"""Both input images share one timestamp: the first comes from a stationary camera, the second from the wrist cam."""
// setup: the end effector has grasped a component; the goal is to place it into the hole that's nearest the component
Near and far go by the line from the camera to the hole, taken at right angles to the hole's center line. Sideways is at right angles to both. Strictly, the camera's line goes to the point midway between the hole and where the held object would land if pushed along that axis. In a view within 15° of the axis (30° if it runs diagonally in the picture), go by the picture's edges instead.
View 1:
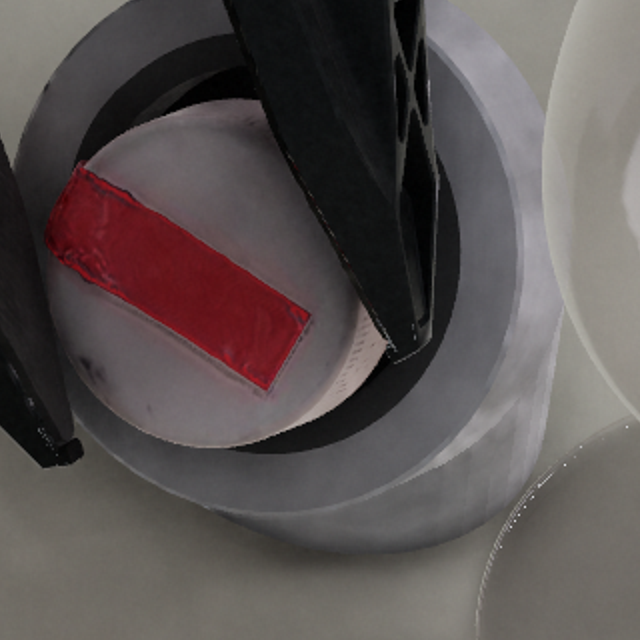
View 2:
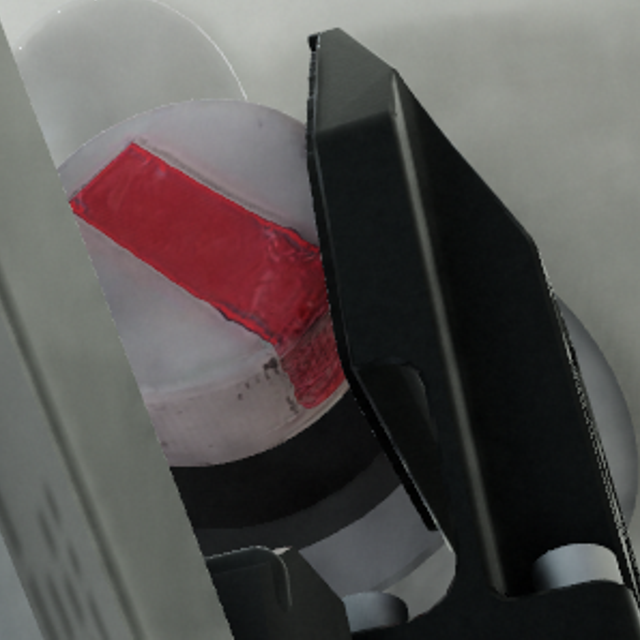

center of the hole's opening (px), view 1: [258, 243]
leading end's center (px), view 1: [243, 265]
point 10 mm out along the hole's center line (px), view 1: [227, 253]
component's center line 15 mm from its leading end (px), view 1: [196, 283]
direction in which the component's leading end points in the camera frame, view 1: [0.41, -0.10, 0.91]
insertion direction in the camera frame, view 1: [0.41, -0.09, 0.91]
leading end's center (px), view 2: [211, 308]
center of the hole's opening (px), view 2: [236, 356]
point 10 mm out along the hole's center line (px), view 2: [212, 310]
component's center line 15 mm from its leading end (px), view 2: [172, 230]
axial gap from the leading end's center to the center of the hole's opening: 8 mm
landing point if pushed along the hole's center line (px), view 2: [230, 343]
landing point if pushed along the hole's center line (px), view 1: [267, 258]
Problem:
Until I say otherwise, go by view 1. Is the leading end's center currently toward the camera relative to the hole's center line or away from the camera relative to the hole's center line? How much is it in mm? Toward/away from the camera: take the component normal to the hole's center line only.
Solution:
0 mm
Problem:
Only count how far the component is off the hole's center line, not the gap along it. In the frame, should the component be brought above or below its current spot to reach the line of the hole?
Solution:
Above
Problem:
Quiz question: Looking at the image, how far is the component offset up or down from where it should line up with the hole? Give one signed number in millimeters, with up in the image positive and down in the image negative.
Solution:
-2 mm
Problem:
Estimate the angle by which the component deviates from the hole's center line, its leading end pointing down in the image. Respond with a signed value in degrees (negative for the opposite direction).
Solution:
-1
